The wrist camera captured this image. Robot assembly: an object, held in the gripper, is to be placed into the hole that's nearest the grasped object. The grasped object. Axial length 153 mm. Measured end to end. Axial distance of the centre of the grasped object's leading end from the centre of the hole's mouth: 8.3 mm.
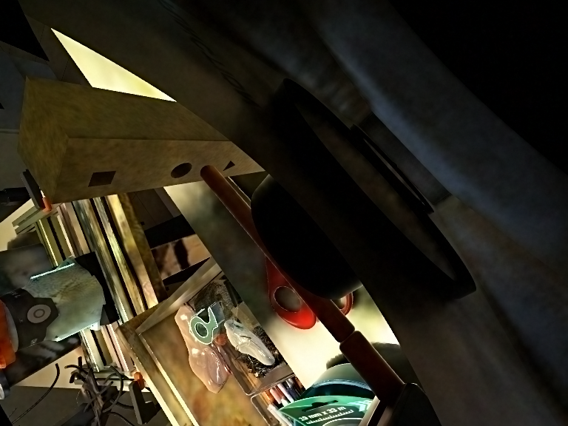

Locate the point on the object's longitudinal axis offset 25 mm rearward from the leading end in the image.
(232,201)
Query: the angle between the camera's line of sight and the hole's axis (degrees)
62 degrees
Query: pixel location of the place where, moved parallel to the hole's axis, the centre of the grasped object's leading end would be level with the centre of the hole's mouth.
(197,158)
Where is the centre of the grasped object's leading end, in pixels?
(206,170)
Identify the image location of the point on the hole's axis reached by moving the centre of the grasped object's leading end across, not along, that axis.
(190,182)
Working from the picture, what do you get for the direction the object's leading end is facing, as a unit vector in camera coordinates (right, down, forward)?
[-0.63, -0.69, 0.36]
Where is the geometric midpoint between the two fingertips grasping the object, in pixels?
(418,412)
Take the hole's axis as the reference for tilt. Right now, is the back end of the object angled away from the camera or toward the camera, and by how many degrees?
Toward the camera, 14 degrees
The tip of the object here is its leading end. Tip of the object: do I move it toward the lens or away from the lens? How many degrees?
Toward the lens, 14°
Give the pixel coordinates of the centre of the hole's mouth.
(181,170)
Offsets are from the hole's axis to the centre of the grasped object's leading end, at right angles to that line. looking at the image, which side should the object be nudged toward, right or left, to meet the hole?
left
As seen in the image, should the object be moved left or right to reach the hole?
Left
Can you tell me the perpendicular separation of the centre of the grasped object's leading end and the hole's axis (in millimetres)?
10.6 mm
